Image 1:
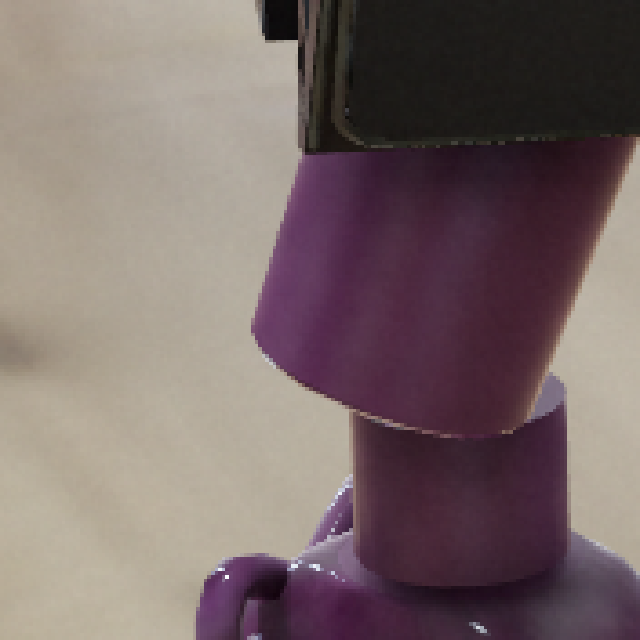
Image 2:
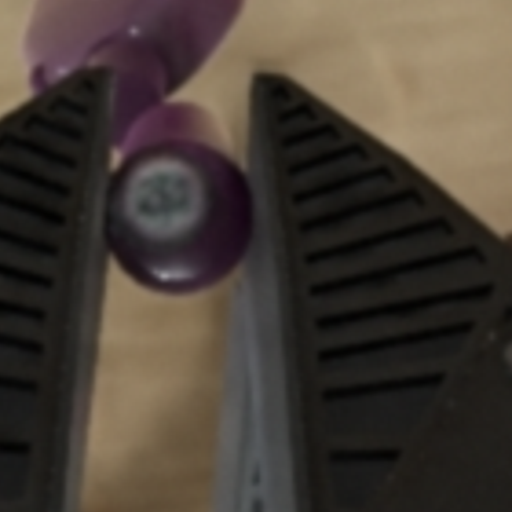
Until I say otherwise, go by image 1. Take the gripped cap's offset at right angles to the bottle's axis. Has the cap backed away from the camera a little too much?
No

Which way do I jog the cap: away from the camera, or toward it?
away

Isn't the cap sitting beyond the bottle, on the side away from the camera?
No

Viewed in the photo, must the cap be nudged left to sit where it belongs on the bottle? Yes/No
No

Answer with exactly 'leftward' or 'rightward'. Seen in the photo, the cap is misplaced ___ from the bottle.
leftward

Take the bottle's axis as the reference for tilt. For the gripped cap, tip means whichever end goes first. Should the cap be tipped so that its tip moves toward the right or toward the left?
Its tip should move toward the right.
